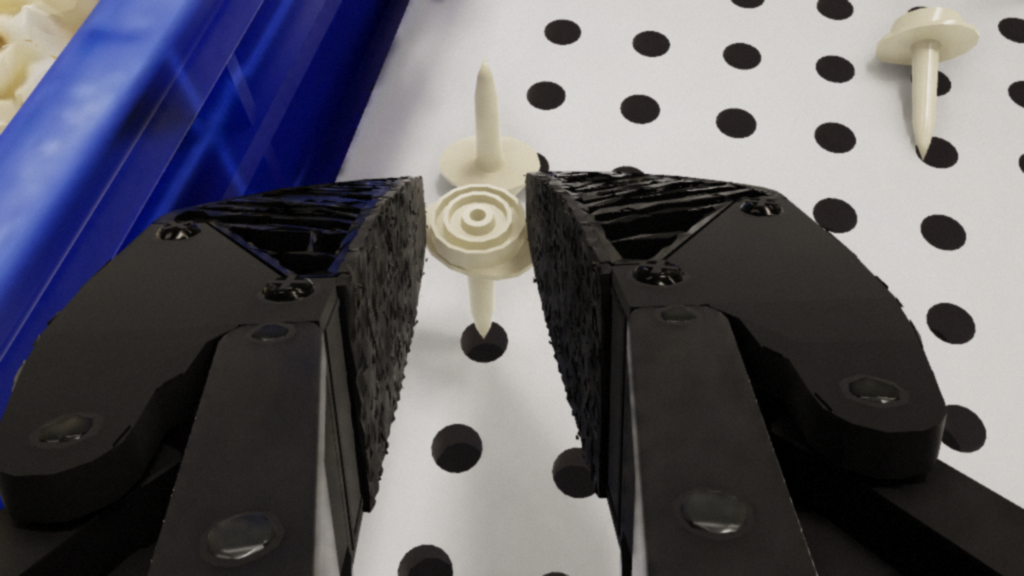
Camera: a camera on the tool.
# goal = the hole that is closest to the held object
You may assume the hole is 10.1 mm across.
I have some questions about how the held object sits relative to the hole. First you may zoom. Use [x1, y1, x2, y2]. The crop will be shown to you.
[400, 260, 540, 400]
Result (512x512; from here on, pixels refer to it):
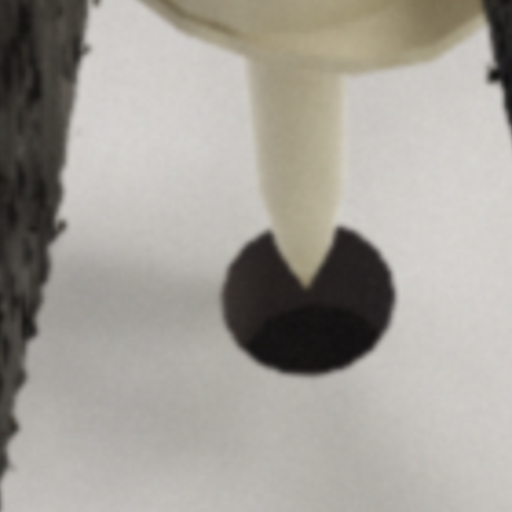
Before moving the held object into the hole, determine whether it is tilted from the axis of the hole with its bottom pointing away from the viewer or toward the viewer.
toward
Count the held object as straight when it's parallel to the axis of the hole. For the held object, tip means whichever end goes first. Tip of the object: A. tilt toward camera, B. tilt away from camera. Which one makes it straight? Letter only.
B
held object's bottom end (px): [306, 289]
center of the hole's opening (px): [308, 297]
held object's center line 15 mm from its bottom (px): [298, 133]
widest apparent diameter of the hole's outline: 173 px
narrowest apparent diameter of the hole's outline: 155 px
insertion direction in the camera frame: [0.01, 0.51, 0.86]
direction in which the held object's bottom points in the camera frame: [0.00, 0.62, 0.79]
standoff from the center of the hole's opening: 0.0008 m
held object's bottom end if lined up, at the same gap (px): [307, 291]
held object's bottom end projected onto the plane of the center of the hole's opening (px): [307, 295]
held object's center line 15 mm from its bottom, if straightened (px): [295, 162]
